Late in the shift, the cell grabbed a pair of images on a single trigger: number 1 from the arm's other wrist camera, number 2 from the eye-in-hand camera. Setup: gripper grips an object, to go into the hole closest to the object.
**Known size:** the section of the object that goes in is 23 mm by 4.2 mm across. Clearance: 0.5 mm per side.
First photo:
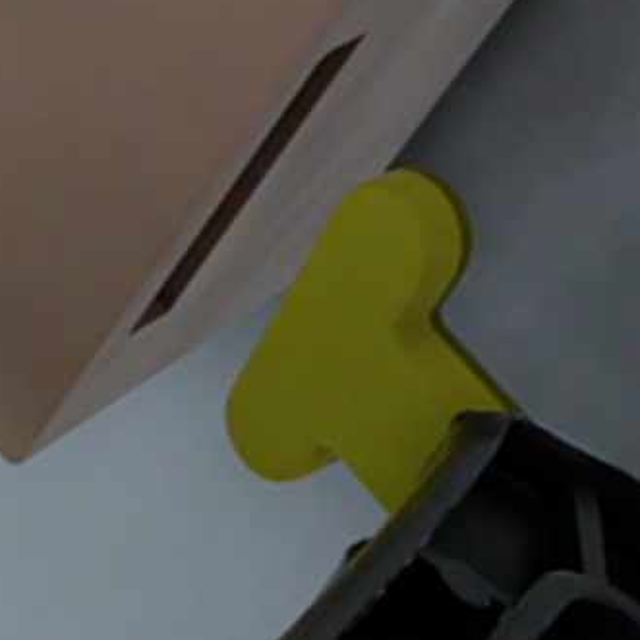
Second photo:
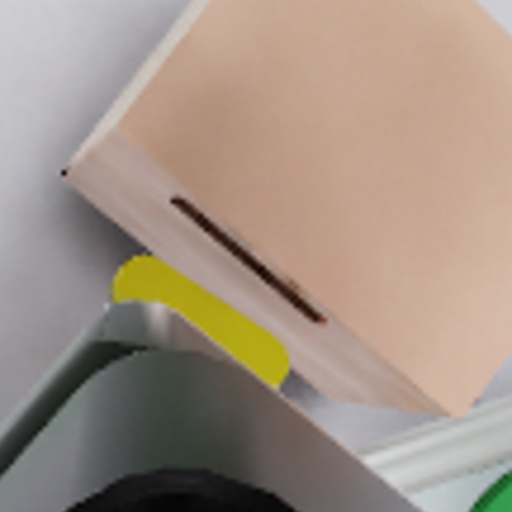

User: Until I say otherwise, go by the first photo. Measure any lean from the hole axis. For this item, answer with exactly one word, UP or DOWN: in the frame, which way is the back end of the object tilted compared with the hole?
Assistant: DOWN

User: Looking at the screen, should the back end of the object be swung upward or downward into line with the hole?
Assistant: upward

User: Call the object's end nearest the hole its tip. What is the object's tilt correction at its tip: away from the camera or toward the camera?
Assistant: The tip needs 10.3° toward the camera.

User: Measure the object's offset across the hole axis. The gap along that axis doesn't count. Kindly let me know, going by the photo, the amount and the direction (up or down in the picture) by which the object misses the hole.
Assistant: Down, 1.7 mm

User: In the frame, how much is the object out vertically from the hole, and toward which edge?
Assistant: 1.7 mm, toward the bottom edge

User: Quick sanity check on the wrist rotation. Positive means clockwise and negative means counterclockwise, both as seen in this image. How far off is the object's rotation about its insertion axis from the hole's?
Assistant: -7.1°

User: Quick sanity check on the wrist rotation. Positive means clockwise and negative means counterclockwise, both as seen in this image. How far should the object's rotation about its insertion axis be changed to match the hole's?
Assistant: 7.1°

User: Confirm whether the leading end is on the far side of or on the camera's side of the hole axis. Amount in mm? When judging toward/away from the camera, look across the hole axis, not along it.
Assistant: 1.1 mm to the camera's side

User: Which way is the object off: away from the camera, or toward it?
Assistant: toward
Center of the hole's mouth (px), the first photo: (240, 192)
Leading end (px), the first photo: (298, 285)
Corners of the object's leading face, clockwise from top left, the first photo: (352, 166), (402, 148), (251, 388), (204, 409)
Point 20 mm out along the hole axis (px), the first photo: (493, 425)
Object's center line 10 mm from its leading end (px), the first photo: (410, 410)
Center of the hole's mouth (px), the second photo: (250, 262)
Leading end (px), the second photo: (218, 301)
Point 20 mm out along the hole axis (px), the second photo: (150, 396)
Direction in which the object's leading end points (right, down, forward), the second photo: [0.52, -0.82, 0.23]
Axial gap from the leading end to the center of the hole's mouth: 6.5 mm
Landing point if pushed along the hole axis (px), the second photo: (251, 257)
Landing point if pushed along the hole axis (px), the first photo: (218, 210)

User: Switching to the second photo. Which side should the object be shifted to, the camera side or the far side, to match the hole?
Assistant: The far side, 2.0 mm.

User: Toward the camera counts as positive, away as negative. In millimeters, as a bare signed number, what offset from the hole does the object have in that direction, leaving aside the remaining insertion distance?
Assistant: 2.0
